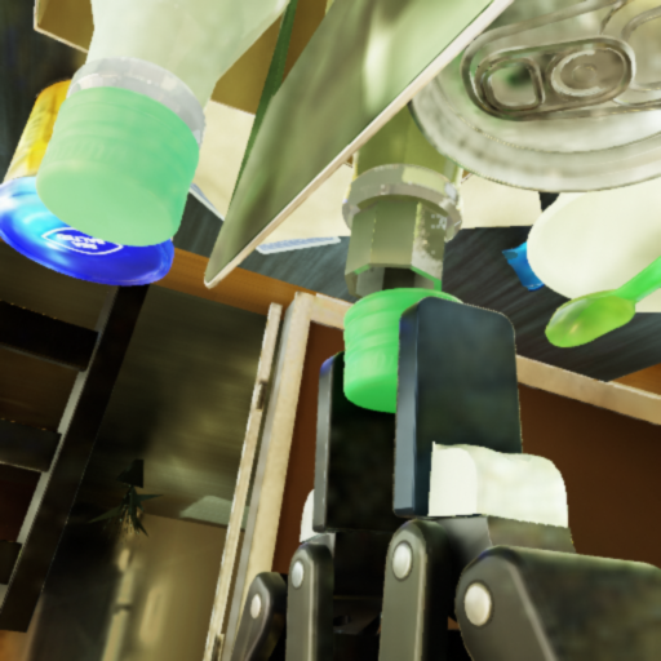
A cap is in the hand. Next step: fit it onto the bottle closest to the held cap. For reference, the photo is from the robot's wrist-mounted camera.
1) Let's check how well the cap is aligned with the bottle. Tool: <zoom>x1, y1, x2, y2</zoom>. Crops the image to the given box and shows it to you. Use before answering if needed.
<zoom>270, 150, 530, 410</zoom>
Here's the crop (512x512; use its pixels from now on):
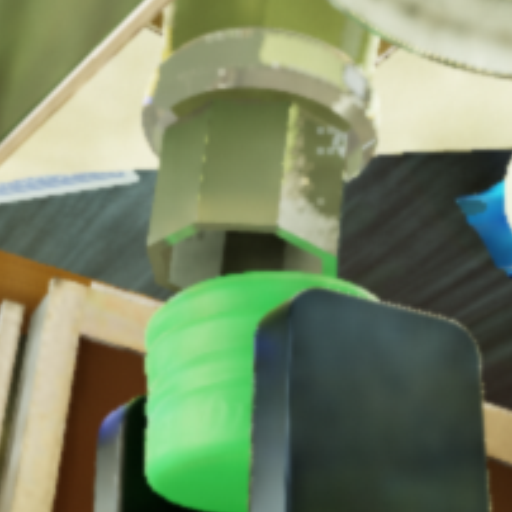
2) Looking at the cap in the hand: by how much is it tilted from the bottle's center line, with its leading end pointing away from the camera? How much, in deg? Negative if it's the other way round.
-3
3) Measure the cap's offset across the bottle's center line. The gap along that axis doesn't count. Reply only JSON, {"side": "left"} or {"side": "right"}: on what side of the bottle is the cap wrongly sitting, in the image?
{"side": "right"}
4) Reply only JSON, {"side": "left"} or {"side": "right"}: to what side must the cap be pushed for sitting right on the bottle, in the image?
{"side": "left"}
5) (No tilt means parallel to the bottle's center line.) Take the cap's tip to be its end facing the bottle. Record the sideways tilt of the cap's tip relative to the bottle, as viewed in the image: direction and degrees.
Left, 6°
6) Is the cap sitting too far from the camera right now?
Yes
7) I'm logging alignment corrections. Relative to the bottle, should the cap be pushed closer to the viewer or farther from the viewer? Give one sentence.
It should be pushed closer to the viewer.
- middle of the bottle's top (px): (242, 270)
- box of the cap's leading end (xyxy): [147, 265, 394, 362]
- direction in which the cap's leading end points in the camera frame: [0.03, -0.93, 0.37]
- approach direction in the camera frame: [0.14, -0.91, 0.40]
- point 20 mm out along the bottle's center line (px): (221, 452)
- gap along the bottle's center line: 4 mm
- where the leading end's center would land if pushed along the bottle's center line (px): (274, 285)
